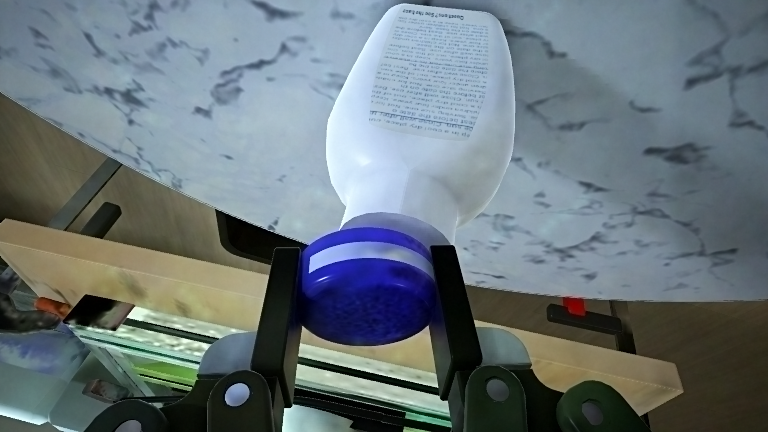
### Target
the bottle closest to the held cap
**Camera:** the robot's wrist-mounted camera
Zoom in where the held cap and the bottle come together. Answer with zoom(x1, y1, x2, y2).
zoom(270, 160, 540, 430)
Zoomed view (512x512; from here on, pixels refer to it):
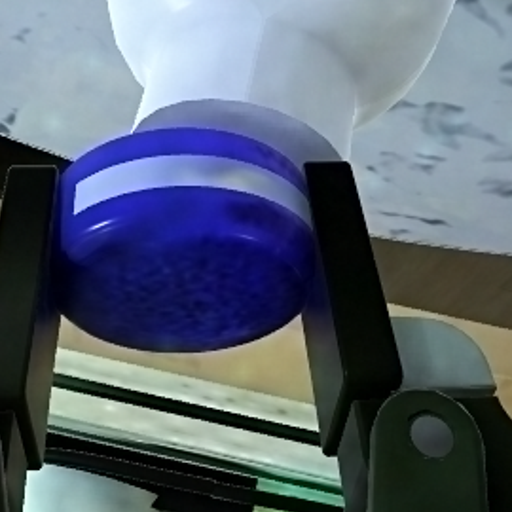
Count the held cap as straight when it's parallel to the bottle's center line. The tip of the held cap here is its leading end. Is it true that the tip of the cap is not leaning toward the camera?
Yes
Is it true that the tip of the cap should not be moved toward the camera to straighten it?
No
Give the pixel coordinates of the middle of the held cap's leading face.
x=181, y=207
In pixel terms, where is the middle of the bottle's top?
x=235, y=174
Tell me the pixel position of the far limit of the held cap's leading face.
x=170, y=273
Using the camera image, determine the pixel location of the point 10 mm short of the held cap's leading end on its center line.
x=182, y=263
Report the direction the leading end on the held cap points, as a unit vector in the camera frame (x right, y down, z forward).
[-0.04, -0.74, 0.67]
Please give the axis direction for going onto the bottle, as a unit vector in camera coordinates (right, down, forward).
[0.18, -0.74, 0.64]
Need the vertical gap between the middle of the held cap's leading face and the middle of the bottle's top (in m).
0.0082 m
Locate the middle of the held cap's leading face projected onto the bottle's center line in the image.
x=226, y=216
